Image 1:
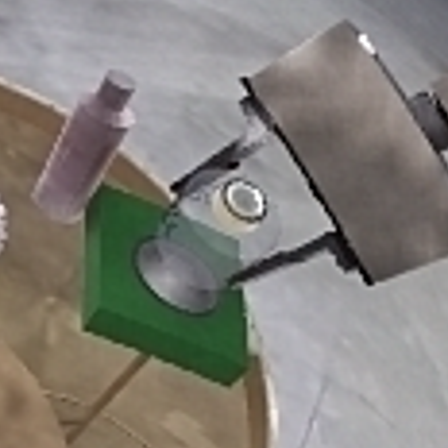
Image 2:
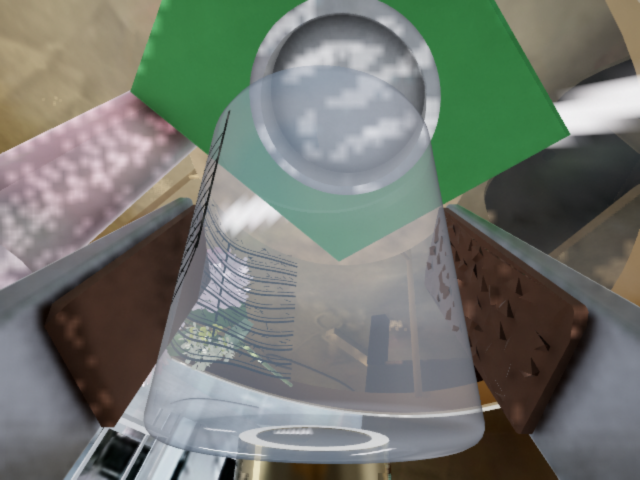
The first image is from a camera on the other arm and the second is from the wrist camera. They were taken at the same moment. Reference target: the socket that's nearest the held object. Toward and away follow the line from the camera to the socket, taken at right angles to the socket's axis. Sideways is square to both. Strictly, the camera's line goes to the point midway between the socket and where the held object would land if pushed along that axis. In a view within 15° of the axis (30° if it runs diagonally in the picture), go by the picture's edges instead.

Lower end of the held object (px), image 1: (198, 248)
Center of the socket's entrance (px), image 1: (178, 275)
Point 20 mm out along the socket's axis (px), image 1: (190, 260)
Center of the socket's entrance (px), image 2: (339, 116)
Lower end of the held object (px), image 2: (321, 159)
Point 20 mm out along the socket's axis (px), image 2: (330, 137)
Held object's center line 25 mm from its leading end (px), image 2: (319, 226)
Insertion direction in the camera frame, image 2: [0.21, -0.68, 0.70]
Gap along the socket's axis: 35 mm
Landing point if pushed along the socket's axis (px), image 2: (339, 117)
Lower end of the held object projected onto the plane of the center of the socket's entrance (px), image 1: (177, 275)

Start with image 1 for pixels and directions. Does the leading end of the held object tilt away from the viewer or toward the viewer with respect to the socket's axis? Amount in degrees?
22° away

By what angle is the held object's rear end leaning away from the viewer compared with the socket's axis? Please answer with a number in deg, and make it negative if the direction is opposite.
-22

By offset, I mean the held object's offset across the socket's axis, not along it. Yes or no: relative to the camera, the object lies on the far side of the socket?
No

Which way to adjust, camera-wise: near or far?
Far.
